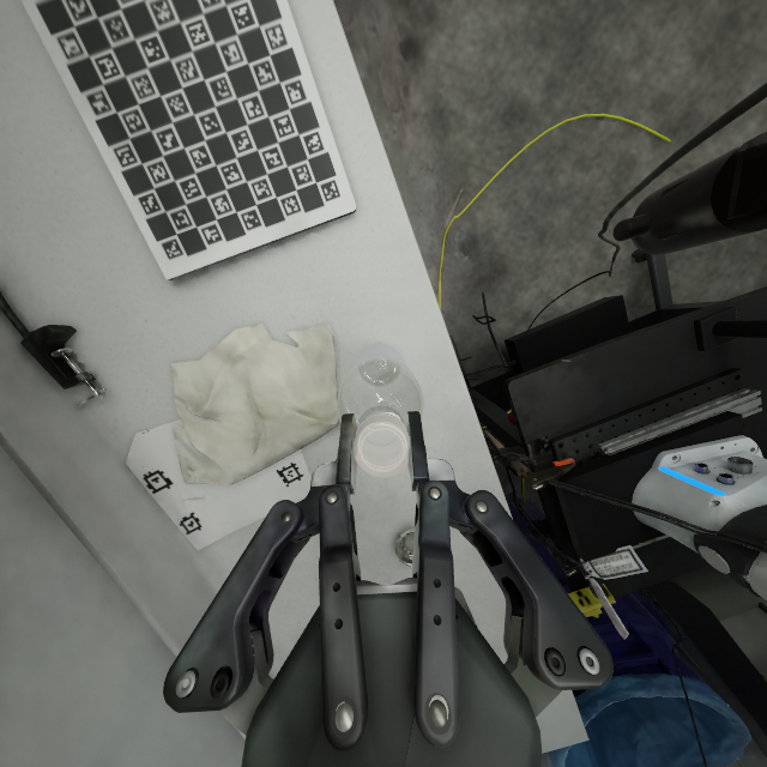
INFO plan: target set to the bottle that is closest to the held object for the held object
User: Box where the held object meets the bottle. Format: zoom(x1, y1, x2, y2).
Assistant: zoom(330, 380, 450, 500)
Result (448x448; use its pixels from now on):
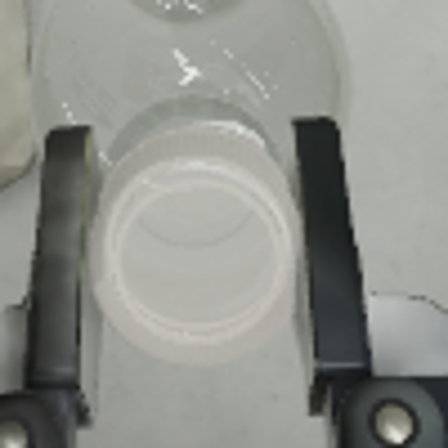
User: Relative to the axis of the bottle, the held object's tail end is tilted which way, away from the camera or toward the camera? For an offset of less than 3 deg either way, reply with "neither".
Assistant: Toward
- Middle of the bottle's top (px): (192, 187)
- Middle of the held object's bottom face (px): (196, 221)
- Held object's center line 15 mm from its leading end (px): (197, 253)
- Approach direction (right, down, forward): [-0.02, -0.22, 0.97]
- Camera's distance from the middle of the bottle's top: 16.2 cm
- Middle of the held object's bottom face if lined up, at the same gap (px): (193, 220)
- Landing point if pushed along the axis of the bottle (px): (195, 188)
